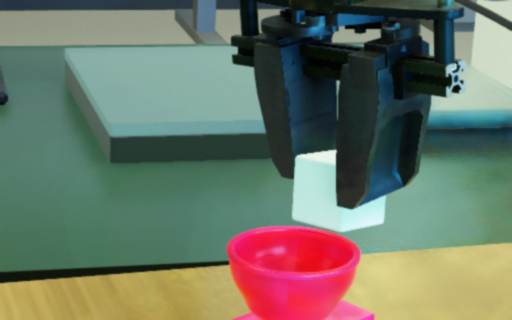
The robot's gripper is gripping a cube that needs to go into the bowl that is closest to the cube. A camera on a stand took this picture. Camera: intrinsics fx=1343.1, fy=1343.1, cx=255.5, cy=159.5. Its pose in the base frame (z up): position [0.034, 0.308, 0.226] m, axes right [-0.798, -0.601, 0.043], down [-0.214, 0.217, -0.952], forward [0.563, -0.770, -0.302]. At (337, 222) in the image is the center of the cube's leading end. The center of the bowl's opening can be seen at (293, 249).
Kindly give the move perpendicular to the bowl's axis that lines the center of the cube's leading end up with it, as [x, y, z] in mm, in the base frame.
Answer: [11.3, 9.9, 0.0]

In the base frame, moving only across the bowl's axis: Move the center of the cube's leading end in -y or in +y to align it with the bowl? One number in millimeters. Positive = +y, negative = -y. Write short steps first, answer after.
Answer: Move right ≈ -14.8 mm, along [-0.84, -0.55, 0.00]
Move away from the camera ≈ -2.1 mm, along [0.55, -0.84, 0.00]
y: -14.8 × -0.55 + -2.1 × -0.84 = 9.9 mm
So: 9.9

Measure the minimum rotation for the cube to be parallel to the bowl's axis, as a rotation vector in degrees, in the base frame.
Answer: [-6, -4, 0]

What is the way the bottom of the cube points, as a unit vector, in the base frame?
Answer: [-0.07, 0.10, -0.99]

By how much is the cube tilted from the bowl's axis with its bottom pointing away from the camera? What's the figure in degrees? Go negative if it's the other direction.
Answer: -7

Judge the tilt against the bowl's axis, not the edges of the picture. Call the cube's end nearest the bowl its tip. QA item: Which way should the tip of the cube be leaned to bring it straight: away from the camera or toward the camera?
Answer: The tip should be leaned 7° away from the camera.
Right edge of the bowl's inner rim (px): (354, 252)
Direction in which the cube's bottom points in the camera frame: [-0.05, 0.98, 0.18]
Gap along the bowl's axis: 10.4 mm
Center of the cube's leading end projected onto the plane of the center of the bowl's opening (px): (336, 249)
